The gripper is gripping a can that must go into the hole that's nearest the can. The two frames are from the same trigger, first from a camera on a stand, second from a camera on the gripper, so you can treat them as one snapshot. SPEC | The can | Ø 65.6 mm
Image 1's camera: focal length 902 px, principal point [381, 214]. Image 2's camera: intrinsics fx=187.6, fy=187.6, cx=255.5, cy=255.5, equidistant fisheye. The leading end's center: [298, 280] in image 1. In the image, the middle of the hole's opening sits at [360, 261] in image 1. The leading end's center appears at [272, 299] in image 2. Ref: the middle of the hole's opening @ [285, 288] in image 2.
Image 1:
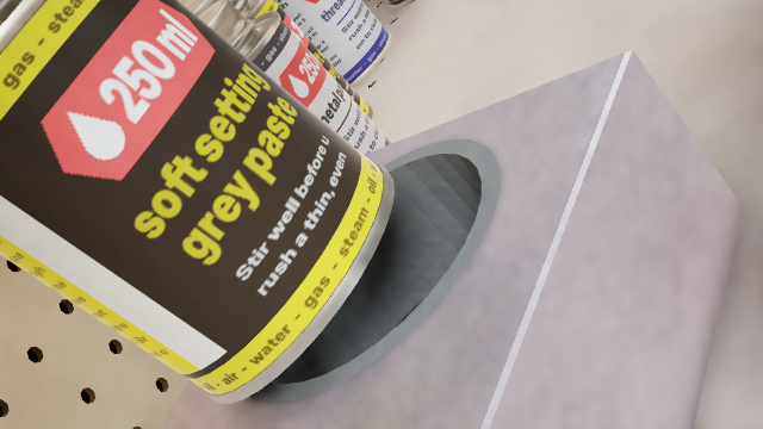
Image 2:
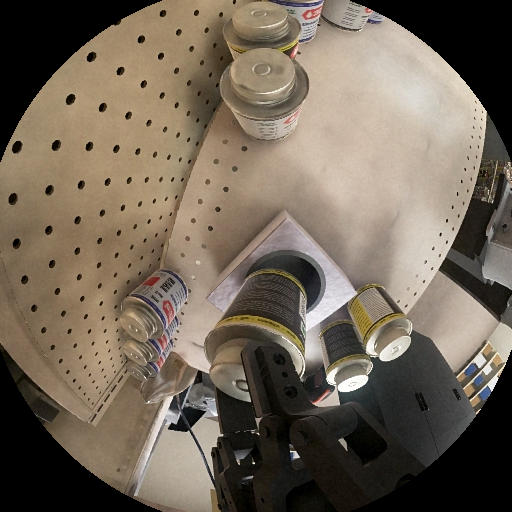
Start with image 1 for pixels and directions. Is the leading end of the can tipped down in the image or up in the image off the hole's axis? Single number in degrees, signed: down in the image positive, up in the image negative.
-7

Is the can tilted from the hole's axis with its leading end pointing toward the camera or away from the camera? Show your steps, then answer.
If it were straight, the can would be seen about 67° from end-on
It's seen about 73° from end-on
Its rear end leans 73 - 67 = 6° away from the camera, so its leading end points toward the camera
Answer: toward
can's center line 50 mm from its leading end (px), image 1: [119, 147]
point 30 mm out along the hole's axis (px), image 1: [275, 175]
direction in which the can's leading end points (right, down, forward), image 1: [0.74, 0.59, 0.33]
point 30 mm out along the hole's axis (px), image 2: [286, 307]
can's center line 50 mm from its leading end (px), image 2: [261, 333]
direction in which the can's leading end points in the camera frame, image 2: [0.23, -0.31, 0.92]
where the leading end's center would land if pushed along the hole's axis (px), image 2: [272, 294]
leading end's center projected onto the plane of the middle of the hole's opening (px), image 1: [325, 306]
